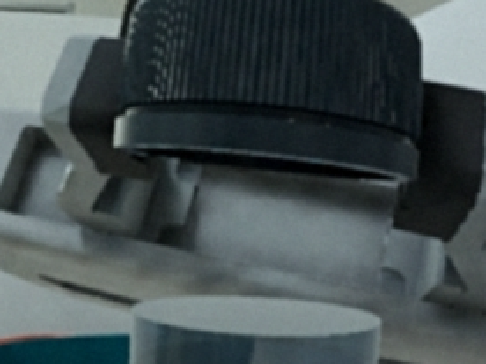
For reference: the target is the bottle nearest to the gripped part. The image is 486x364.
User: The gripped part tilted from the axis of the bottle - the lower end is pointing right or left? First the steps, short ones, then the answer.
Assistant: Lower end at [265, 165]
10 mm back along its center line: [272, 89]
If it were straight, that would be at [266, 89]
The difference has a component of 5.7 px right
At about 7.63 px/mm, that's 5.7 / 7.63 = 0.7 mm
Its tail end leans asin(0.7 / 10) = 4° that way, so its lower end points left
Final answer: left
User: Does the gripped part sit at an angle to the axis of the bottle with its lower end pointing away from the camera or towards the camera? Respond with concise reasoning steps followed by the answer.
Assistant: Lower end at [265, 165]
10 mm back along its center line: [272, 89]
If it were straight, that would be at [266, 89]
The difference has a component of 1.2 px towards the camera
At about 1.78 px/mm, that's 1.2 / 1.78 = 0.7 mm
Its tail end leans asin(0.7 / 10) = 4° that way, so its lower end points away from the camera
Final answer: away
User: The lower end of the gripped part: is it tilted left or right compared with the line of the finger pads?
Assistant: right
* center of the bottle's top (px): [256, 312]
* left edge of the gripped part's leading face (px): [118, 150]
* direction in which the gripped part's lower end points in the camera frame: [-0.10, 0.99, 0.11]
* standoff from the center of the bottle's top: 19.2 mm
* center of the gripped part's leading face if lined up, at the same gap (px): [262, 165]
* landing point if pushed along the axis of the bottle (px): [258, 312]
